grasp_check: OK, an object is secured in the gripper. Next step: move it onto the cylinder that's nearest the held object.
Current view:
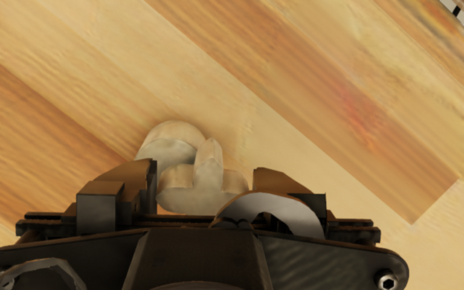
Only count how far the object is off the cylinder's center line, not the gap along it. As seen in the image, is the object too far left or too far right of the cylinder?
Too far right
